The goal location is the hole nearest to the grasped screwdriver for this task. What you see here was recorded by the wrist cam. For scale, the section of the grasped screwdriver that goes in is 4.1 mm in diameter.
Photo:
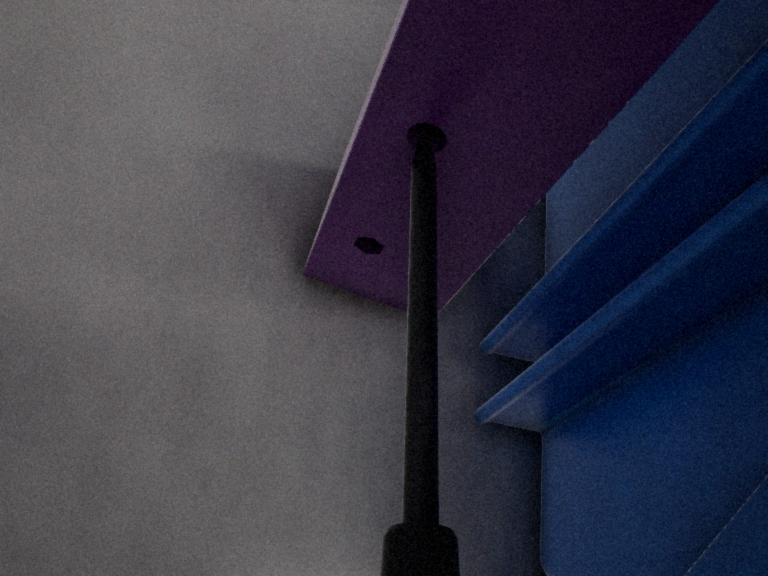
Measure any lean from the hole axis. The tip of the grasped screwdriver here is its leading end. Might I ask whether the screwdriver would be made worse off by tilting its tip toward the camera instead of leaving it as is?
No
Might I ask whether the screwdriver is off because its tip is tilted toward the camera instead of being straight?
No
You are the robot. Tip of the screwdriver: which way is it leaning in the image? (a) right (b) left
b
